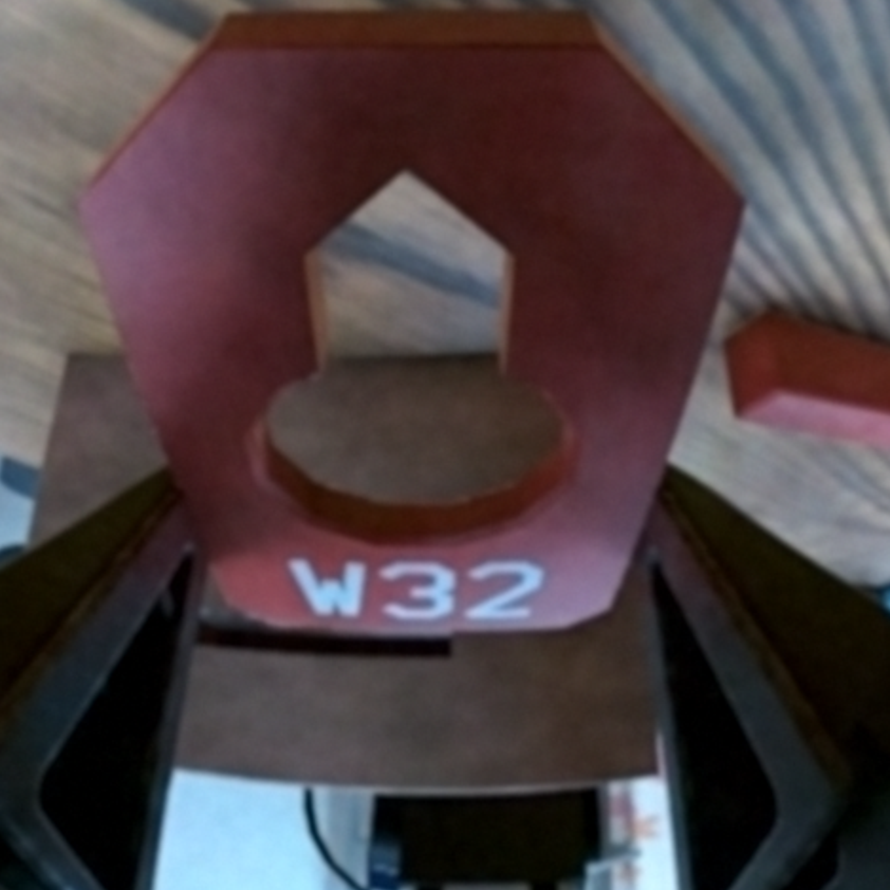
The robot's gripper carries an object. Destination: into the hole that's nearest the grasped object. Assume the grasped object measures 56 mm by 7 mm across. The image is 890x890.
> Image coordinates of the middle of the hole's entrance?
(303,636)
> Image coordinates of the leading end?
(418,610)
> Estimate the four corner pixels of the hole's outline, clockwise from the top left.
(168,605), (451,619), (451,657), (164,642)
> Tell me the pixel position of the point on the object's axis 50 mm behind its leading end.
(413,415)
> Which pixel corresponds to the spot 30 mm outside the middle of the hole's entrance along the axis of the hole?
(262,615)
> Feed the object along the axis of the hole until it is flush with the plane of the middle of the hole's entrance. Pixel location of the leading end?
(433,633)
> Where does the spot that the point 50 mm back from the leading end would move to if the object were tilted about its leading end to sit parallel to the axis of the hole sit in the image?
(371,541)
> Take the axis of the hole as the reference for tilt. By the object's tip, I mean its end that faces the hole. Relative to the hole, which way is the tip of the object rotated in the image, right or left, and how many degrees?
Left, 4 degrees
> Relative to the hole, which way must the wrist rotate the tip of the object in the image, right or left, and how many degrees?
Right, 4 degrees
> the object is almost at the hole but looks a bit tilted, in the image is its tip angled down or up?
its tip is angled down.
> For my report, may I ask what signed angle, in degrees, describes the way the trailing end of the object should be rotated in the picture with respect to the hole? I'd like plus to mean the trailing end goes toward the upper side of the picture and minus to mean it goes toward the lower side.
-17°
